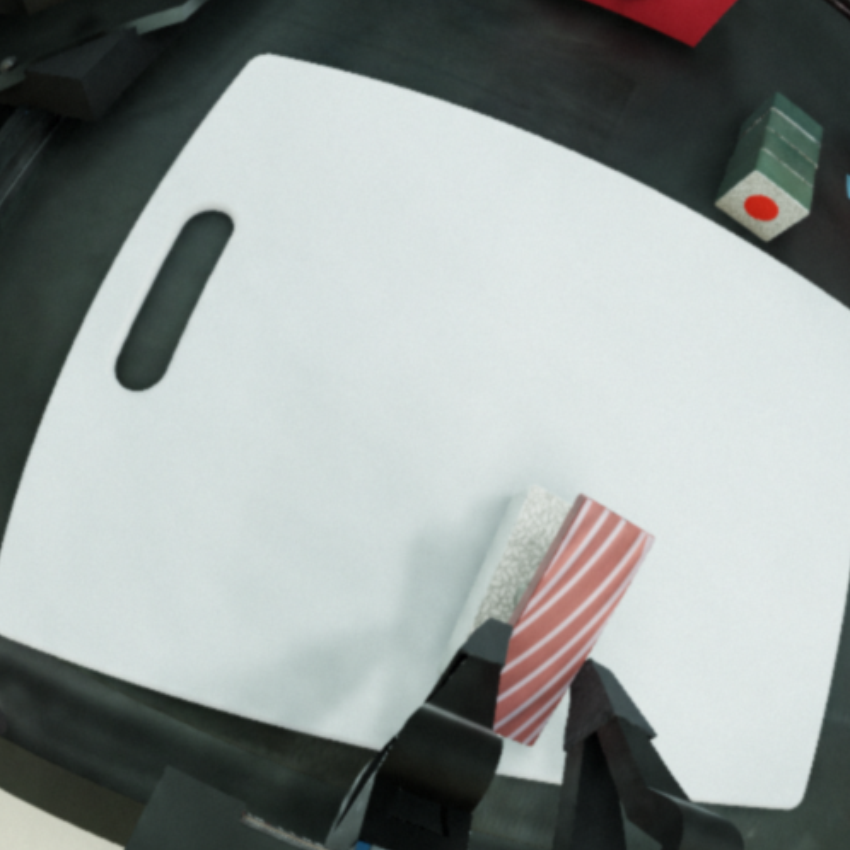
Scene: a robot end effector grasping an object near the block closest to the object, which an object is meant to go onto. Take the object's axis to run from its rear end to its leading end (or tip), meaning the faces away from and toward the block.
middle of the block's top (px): (538, 601)
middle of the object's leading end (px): (552, 620)
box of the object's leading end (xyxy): [460, 491, 647, 733]
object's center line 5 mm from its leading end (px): (555, 625)
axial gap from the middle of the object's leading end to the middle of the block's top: 13.8 mm
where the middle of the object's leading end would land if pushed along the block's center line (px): (537, 618)
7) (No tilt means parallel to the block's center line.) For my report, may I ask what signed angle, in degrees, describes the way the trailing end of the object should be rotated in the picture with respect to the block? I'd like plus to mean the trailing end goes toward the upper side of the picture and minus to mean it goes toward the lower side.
+18°
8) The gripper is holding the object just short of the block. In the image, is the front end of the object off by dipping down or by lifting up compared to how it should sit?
up
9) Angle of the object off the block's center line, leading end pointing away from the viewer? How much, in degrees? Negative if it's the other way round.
9
